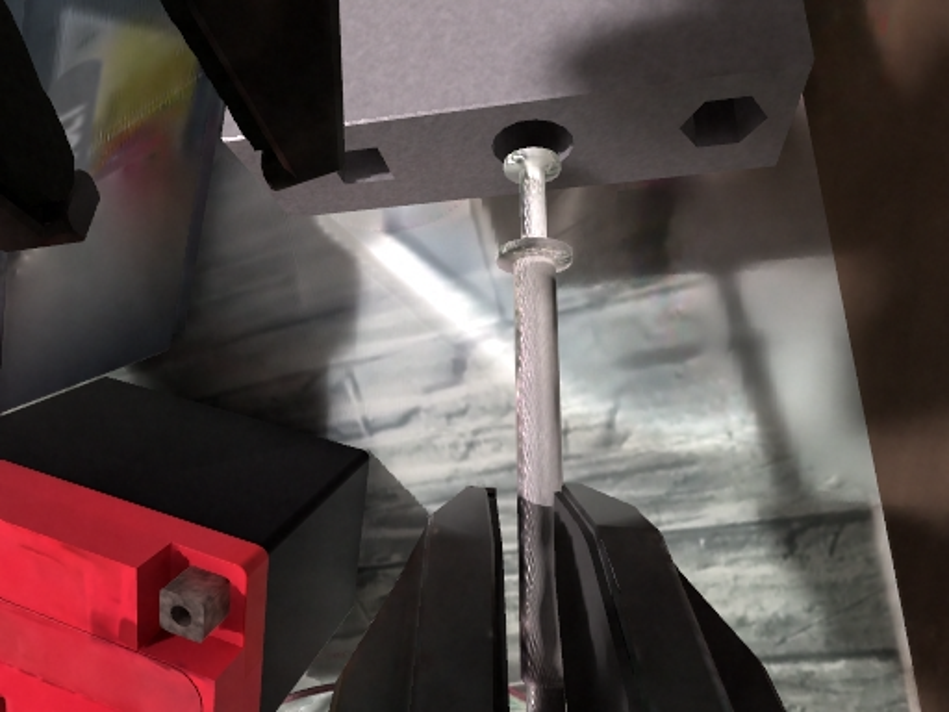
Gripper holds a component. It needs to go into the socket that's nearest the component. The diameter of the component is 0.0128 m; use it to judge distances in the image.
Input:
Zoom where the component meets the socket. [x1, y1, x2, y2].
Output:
[320, 90, 670, 440]
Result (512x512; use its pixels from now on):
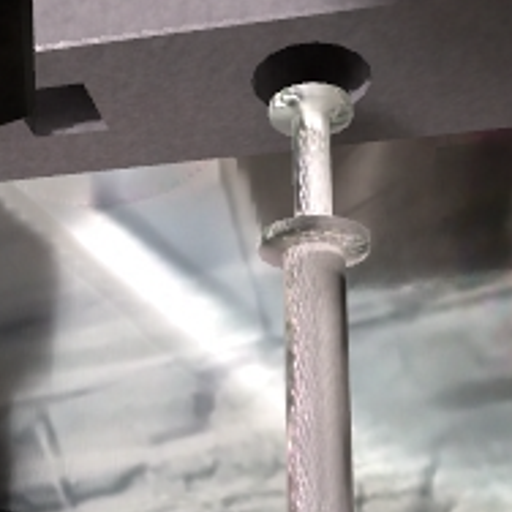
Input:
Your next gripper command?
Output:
Tilt the component's rear end 4° to the near side, pivoting on its leading end. Shift the component 3 mm to the near side. Then push it straight in.
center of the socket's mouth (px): (311, 80)
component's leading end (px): (310, 106)
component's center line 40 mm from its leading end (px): (318, 431)
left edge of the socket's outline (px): (251, 84)
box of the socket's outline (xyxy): [252, 42, 371, 115]
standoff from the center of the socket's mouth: 1 mm
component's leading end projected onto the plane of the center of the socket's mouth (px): (310, 97)
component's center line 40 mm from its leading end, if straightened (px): (320, 425)
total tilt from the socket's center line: 4°
